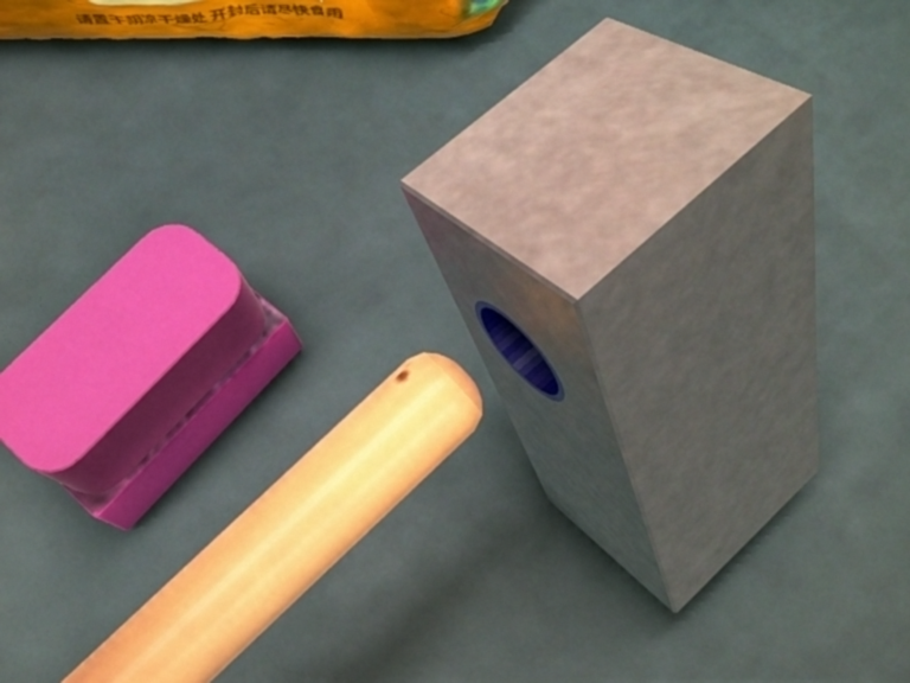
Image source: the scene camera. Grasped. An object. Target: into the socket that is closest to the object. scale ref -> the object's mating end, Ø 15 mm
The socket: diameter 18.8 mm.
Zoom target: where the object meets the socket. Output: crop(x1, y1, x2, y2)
crop(210, 80, 750, 620)
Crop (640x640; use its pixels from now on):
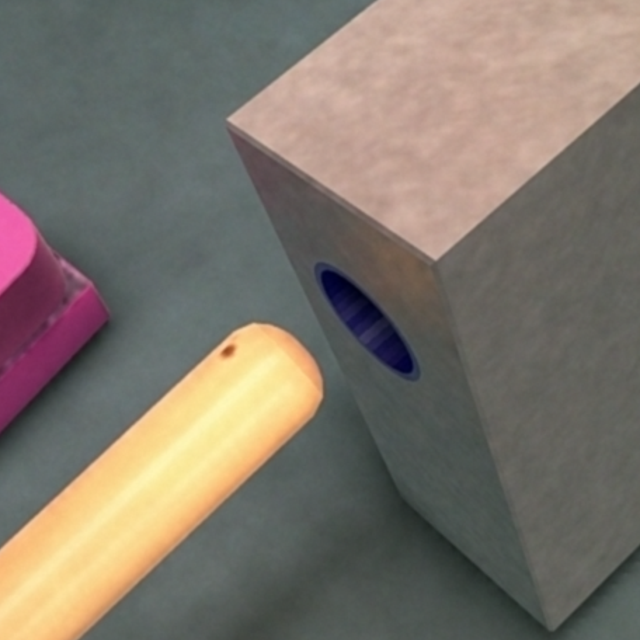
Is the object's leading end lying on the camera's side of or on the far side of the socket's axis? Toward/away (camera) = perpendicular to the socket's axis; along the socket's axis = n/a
Camera's side
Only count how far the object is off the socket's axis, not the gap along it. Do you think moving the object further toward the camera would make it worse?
Yes
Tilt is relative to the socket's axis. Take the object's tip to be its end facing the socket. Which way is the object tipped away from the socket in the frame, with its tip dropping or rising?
rising
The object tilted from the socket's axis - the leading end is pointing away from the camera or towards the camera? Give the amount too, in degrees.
Towards, 7°
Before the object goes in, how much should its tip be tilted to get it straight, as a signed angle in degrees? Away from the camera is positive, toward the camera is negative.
+7°
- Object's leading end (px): (302, 347)
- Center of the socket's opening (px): (366, 322)
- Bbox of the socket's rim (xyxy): [320, 269, 413, 374]
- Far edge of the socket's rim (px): (353, 332)
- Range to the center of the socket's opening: 15.4 cm
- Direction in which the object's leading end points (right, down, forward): [0.73, -0.68, 0.09]
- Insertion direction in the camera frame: [0.74, -0.63, 0.21]
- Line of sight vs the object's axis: 86°
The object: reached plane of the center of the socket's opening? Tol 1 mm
No
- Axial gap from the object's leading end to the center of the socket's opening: 10.9 mm
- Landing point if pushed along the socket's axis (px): (363, 294)
